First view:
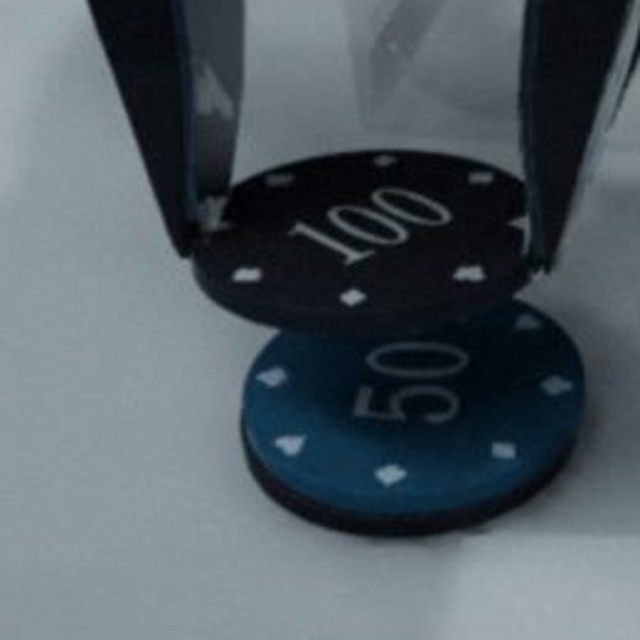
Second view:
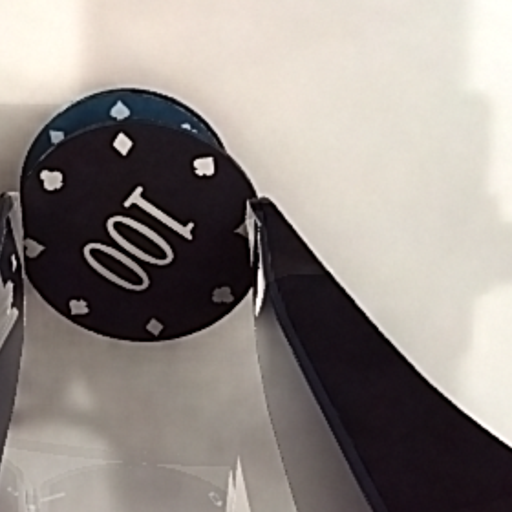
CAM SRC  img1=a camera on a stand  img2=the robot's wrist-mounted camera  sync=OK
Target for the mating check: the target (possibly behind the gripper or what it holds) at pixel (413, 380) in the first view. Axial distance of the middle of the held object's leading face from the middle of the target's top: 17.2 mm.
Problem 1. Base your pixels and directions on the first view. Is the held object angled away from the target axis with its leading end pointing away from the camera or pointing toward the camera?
Toward

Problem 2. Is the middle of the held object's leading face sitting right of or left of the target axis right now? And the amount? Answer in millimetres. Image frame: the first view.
Left, 3.1 mm

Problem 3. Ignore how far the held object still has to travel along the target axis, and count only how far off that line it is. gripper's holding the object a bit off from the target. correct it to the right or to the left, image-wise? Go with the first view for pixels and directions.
to the right

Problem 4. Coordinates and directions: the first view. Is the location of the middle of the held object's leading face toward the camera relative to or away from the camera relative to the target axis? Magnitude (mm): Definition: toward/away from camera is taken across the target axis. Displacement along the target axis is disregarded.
Away, 1.5 mm

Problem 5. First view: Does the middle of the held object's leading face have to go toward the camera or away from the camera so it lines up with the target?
Toward
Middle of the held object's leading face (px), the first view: (371, 248)
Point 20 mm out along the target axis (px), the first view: (399, 231)
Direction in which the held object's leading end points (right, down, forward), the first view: [0.03, 0.88, 0.47]
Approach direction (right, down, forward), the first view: [0.05, 0.82, 0.56]
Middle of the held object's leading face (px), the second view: (139, 233)
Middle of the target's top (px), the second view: (125, 198)
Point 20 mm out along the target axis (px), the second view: (115, 234)
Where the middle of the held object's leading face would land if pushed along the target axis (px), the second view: (144, 201)
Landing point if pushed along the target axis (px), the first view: (384, 375)
